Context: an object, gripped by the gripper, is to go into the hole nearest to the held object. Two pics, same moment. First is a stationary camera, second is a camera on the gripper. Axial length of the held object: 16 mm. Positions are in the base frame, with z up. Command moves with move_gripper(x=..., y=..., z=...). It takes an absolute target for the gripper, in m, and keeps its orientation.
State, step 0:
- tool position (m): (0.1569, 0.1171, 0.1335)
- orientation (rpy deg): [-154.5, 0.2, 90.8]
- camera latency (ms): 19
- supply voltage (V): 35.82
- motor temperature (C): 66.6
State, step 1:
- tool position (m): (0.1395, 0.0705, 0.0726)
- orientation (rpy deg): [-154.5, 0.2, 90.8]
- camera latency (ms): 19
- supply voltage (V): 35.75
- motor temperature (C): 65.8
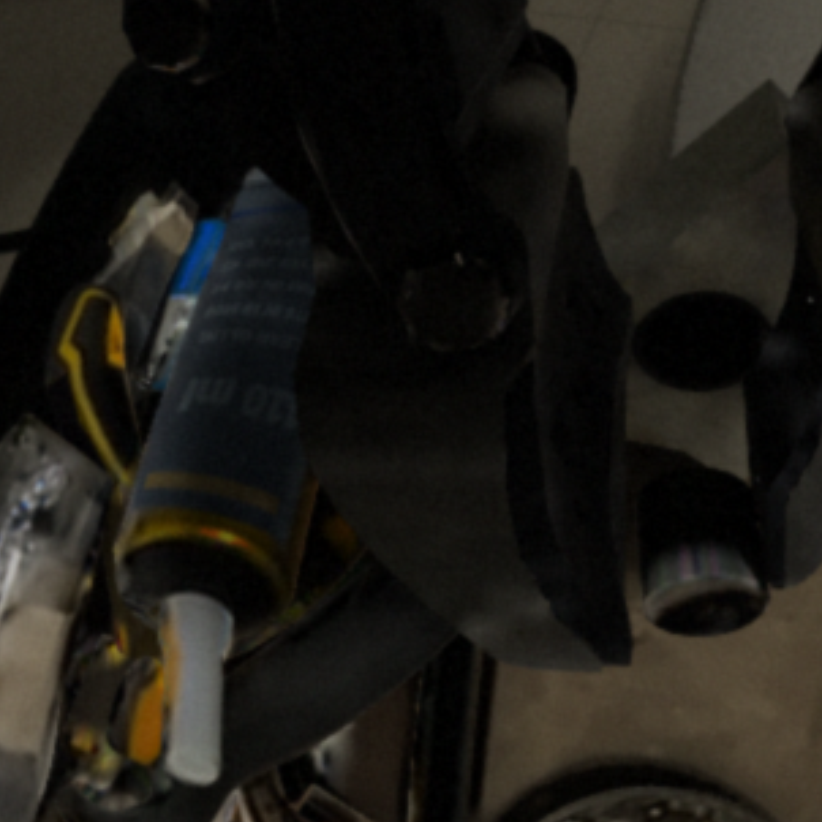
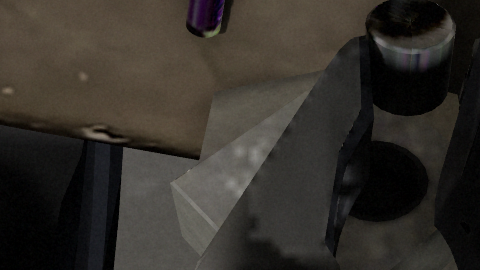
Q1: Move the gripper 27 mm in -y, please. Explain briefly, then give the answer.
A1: Now at (0.1395, 0.0705, 0.0726)
Move by (0.0000, -0.0270, 0.0000)
x: 0.1395 + 0.0000 = 0.1395
y: 0.0705 - 0.0270 = 0.0435
z: 0.0726 + 0.0000 = 0.0726
=> move_gripper(x=0.1395, y=0.0435, z=0.0726)
